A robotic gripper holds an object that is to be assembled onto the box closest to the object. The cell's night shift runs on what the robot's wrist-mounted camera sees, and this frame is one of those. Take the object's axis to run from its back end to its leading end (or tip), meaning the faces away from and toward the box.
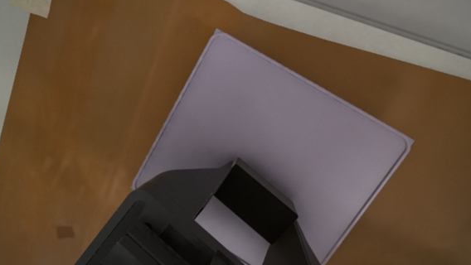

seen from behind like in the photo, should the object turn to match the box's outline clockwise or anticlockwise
anticlockwise

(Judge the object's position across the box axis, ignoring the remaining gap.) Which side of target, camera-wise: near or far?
Far.

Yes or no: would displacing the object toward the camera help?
Yes

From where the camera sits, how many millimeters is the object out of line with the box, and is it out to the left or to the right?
1.9 mm, to the left

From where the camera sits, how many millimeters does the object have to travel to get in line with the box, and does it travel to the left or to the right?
1.9 mm, to the right
